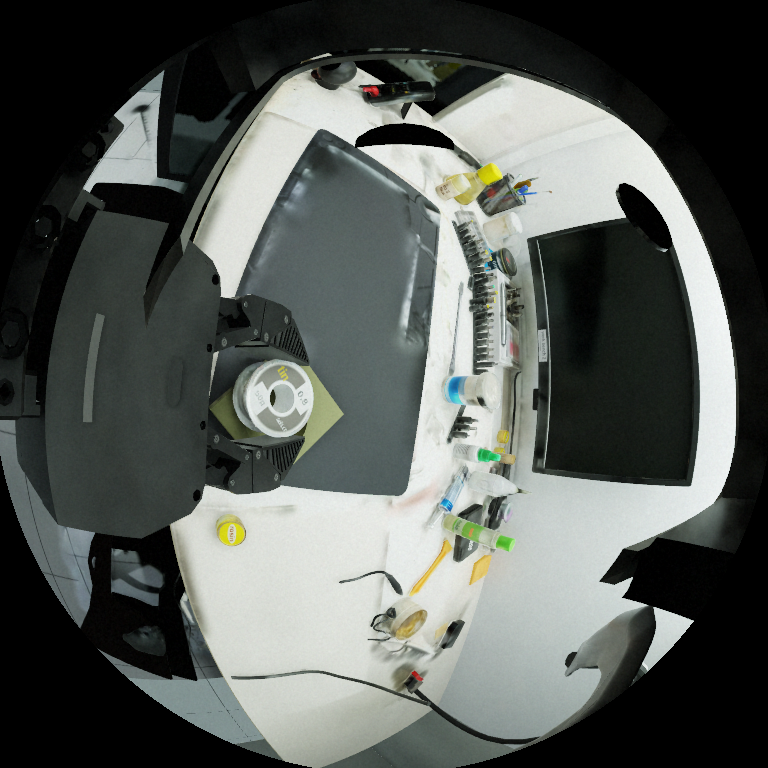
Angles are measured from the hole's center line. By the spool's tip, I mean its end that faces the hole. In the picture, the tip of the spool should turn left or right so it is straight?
right
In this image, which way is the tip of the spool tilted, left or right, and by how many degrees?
Left, 13 degrees
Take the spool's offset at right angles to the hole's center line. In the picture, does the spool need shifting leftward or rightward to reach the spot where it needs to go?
It needs shifting rightward.
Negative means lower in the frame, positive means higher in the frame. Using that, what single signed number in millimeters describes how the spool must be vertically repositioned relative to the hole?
-18.2 mm
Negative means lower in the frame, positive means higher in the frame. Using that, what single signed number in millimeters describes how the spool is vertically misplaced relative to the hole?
+18.2 mm
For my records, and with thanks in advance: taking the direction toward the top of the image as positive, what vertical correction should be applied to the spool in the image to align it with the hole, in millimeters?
-18.2 mm
